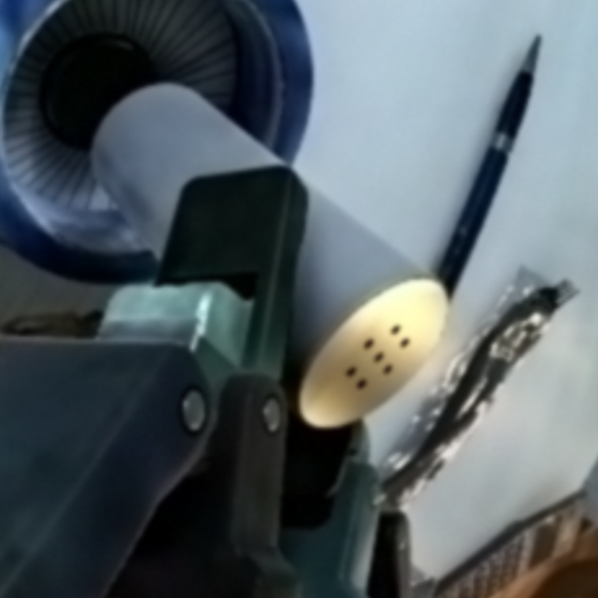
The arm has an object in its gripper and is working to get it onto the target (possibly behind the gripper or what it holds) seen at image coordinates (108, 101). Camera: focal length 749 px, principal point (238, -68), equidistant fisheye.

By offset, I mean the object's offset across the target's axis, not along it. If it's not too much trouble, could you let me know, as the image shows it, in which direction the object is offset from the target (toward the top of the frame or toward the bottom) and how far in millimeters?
Toward the bottom of the frame, 3.4 mm
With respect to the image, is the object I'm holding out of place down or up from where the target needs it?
down
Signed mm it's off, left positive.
-2.5 mm
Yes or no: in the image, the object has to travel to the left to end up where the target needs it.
Yes
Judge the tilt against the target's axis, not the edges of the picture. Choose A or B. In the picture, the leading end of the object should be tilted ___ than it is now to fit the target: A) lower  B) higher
A
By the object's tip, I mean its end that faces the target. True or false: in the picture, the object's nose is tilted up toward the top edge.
True
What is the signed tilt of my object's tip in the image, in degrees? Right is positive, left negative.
-2°
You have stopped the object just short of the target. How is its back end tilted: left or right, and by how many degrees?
Right, 2°
